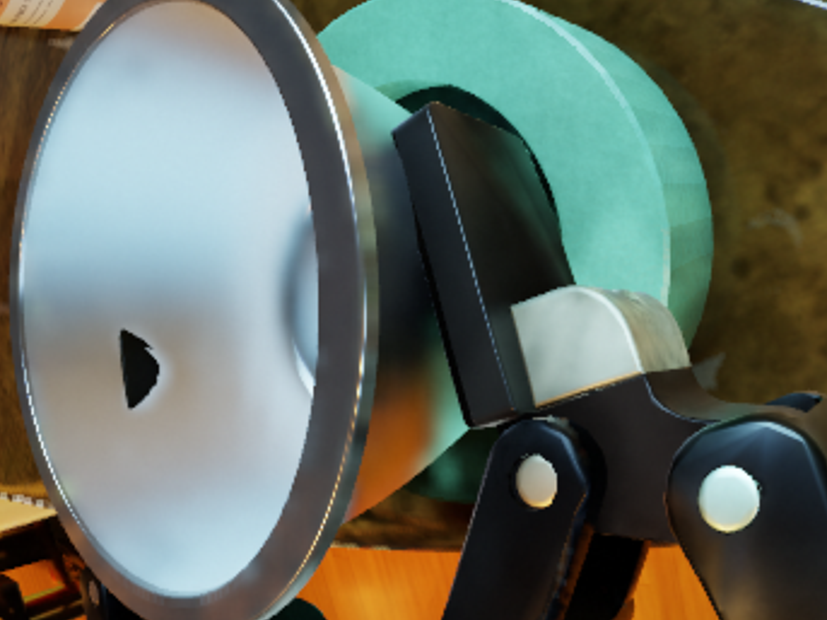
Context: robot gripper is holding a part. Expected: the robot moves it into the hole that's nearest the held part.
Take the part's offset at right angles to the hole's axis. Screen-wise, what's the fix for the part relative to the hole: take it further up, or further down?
Take it further up on the screen.

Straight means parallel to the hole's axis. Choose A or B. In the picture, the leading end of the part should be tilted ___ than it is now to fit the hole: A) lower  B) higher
B

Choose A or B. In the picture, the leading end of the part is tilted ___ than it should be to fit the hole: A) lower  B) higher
A
